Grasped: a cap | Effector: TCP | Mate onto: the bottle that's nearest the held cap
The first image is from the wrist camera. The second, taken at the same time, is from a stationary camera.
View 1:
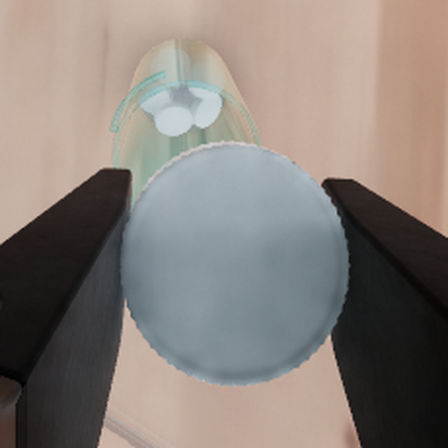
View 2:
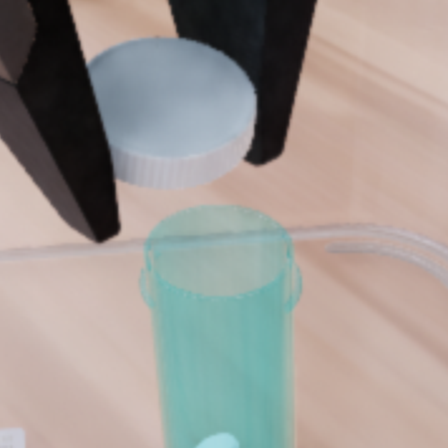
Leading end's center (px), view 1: (230, 252)
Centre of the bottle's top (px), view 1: (187, 156)
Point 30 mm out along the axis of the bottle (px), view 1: (192, 226)
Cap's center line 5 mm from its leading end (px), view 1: (233, 260)
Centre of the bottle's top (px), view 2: (217, 249)
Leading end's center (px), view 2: (160, 125)
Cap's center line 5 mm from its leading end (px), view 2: (162, 101)
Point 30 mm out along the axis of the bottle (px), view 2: (208, 91)
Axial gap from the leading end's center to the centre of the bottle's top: 23 mm
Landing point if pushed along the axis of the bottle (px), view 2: (170, 245)
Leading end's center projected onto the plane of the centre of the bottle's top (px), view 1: (218, 192)

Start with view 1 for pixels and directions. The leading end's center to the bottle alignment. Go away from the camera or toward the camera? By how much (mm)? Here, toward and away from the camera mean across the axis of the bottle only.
Toward, 6 mm

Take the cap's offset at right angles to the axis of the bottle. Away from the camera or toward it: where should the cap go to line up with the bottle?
Toward it

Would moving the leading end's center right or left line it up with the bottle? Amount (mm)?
Left, 4 mm

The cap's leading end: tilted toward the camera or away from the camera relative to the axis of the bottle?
Away
